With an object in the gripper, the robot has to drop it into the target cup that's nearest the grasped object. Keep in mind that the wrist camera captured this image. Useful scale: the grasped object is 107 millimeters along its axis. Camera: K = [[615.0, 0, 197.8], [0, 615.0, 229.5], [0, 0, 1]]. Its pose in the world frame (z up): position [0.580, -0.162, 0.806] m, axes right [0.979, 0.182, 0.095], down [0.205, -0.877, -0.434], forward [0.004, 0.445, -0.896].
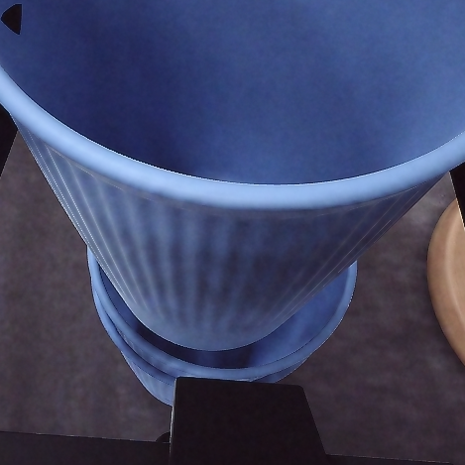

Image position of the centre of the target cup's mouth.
(225, 241)
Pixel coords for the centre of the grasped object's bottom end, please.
(210, 258)
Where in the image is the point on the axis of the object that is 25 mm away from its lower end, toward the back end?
(216, 218)
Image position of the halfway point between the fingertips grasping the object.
(236, 23)
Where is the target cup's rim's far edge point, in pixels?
(255, 141)
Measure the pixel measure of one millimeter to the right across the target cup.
3.3
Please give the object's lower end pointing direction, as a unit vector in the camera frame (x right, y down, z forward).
[-0.04, 0.45, 0.89]
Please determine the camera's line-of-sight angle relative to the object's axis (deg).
24°
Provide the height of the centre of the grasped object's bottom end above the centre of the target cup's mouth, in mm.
4.4 mm
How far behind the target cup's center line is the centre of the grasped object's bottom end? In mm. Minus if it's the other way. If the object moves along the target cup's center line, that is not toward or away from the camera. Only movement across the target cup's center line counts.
-8.6
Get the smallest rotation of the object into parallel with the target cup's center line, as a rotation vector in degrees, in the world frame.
[0, 3, 0]
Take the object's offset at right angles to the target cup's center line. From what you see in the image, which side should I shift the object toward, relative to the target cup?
The right
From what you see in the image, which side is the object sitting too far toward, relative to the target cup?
The left
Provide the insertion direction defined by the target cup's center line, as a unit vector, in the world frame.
[0.00, 0.00, -1.00]
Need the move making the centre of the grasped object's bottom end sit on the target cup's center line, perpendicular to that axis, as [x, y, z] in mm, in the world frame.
[3.6, 8.3, 0.0]
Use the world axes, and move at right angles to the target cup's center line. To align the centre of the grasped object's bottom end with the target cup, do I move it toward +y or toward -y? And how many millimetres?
+y, 8.3 mm
